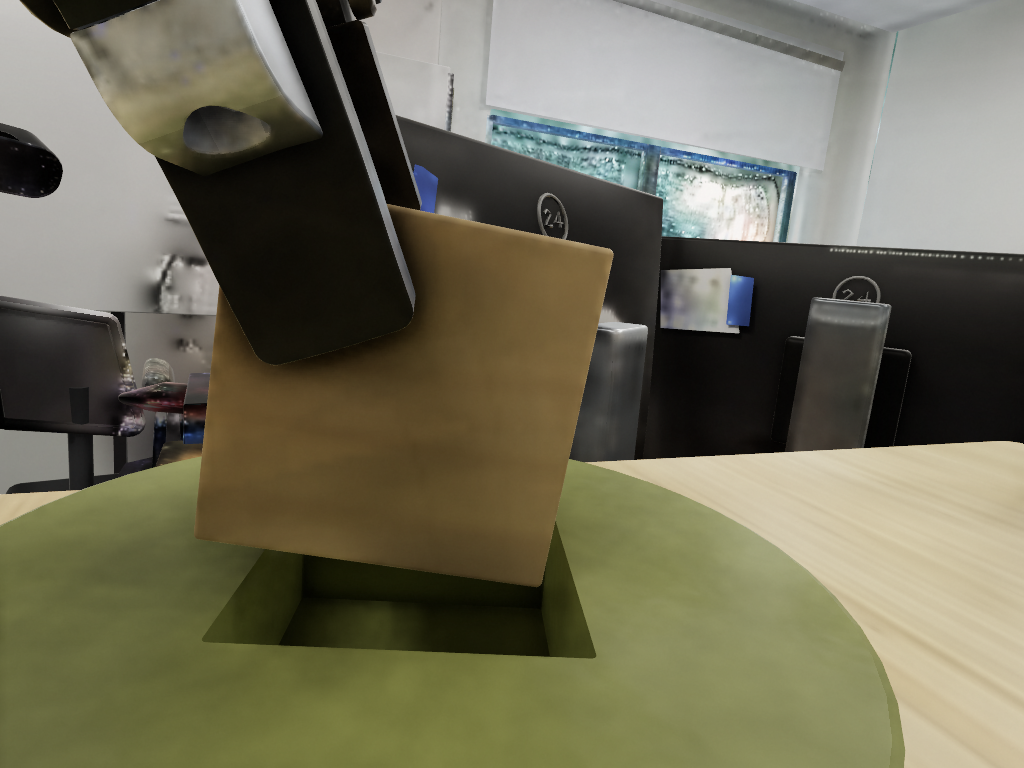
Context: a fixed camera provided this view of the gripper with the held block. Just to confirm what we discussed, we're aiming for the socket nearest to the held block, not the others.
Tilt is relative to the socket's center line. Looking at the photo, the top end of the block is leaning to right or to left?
right
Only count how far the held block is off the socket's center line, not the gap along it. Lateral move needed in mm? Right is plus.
5.6 mm
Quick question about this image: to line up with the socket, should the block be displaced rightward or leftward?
It should be displaced rightward.
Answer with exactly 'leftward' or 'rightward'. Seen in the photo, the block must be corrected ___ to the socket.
rightward
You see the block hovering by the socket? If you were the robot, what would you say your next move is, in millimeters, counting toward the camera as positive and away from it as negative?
+11.3 mm
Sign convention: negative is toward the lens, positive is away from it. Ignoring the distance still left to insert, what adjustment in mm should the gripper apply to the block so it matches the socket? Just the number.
-11.3
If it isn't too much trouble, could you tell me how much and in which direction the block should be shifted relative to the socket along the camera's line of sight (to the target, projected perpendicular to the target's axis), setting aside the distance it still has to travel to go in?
11.3 mm toward the camera
